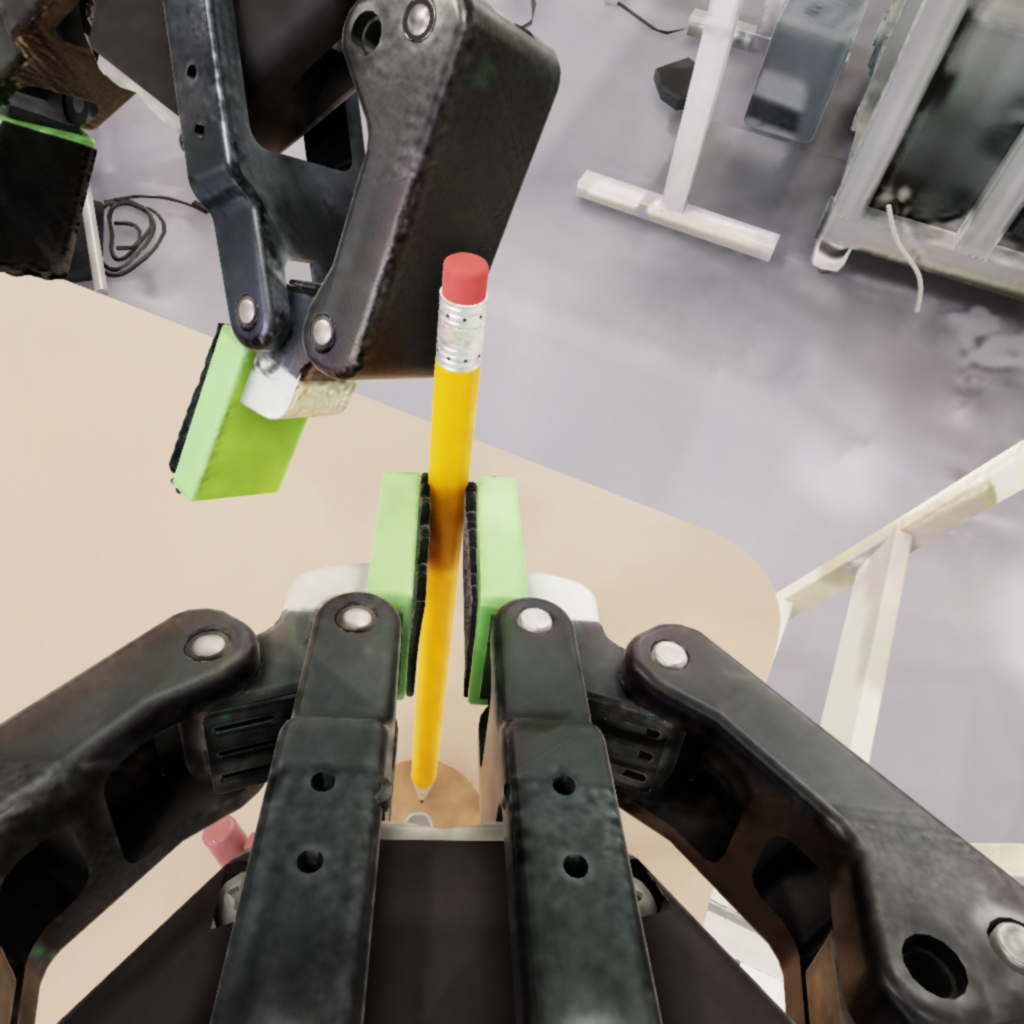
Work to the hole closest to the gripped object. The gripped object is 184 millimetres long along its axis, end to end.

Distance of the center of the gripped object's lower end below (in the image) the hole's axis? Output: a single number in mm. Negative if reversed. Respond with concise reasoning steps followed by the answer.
Bottom at (421, 802), hole at (417, 827)
Gap along the axis ≈ 3.0 mm
Pushed straight in, it lands at (421, 804)
Its miss has a component of 23.5 px toward the top of the picture
Scale that way ≈ 3.35 px/mm
Offset = 23.5 / 3.35 = 7.0 mm
Final answer: -7.0
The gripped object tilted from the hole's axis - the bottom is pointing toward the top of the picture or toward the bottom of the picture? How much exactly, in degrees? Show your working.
Bottom at (421, 802)
50 mm back along its center line: (428, 722)
If it were straight, that would be at (416, 757)
The difference has a component of 36.3 px toward the top of the picture
At about 3.79 px/mm, that's 36.3 / 3.79 = 9.6 mm
Its upper end leans asin(9.6 / 50) = 11° that way, so its bottom points toward the bottom of the picture
Final answer: Down, 11°
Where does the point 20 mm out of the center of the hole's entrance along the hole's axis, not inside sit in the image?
(415, 813)
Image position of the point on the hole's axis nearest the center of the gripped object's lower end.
(417, 825)
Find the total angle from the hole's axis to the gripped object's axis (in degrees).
11°
